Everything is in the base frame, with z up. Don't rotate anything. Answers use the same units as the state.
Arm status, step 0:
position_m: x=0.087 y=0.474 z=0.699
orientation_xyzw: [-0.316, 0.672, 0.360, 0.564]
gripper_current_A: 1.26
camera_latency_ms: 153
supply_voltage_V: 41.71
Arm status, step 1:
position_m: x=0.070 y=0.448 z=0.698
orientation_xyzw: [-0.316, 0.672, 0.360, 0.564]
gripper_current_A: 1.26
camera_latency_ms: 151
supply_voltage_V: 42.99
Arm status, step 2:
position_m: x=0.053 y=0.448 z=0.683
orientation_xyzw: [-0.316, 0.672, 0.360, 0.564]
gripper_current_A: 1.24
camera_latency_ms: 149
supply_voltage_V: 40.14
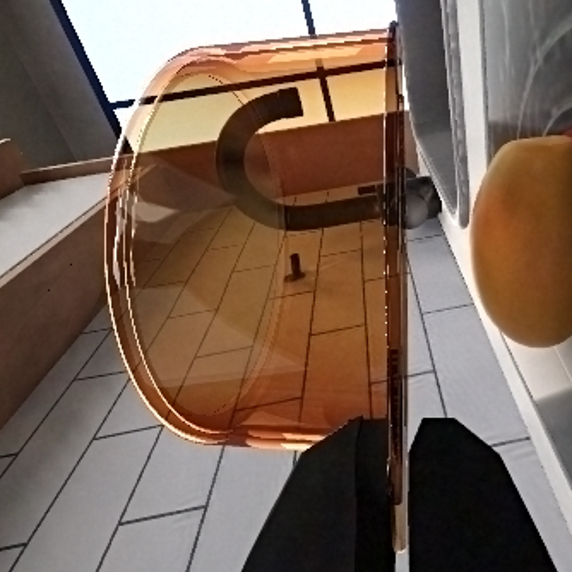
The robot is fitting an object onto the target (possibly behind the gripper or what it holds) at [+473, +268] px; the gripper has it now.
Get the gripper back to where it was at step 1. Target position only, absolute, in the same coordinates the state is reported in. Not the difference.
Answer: x=0.070 y=0.448 z=0.698
